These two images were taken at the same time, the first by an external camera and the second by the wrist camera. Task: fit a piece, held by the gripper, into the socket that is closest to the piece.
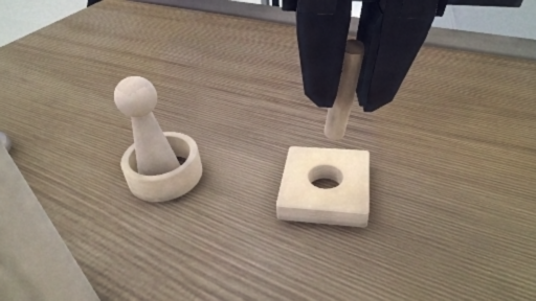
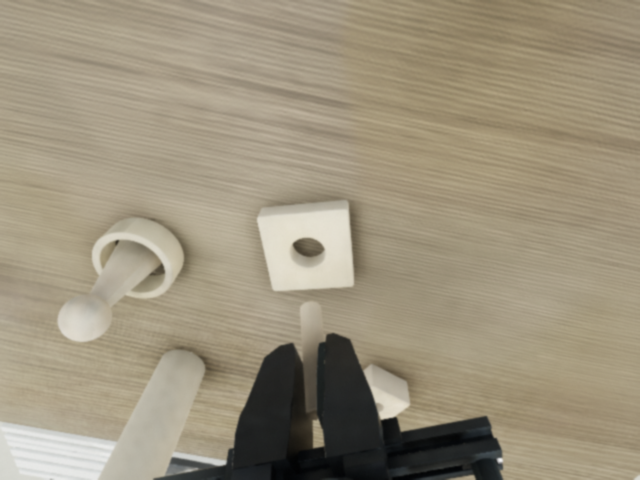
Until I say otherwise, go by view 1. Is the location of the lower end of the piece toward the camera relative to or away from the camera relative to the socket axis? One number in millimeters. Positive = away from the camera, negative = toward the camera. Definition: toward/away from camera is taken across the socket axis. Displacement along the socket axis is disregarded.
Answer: -6.6
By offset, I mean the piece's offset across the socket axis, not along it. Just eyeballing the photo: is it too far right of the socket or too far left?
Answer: It's too far right.
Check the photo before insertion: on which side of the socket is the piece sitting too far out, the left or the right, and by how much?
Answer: The right, 3.1 mm
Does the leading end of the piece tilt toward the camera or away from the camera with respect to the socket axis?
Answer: away
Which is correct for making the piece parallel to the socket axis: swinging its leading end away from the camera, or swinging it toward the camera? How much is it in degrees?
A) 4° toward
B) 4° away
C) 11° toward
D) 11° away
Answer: C
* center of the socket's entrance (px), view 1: (325, 175)
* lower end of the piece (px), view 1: (333, 133)
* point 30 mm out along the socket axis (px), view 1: (327, 128)
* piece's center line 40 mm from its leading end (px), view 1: (350, 60)
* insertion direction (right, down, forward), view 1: [0.07, 0.77, 0.64]
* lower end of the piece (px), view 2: (310, 307)
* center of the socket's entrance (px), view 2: (307, 253)
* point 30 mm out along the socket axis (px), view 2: (301, 292)
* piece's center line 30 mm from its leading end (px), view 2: (315, 370)
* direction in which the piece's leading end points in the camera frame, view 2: [-0.08, -0.66, 0.75]
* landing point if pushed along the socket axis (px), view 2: (315, 263)
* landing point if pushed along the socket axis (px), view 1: (331, 185)
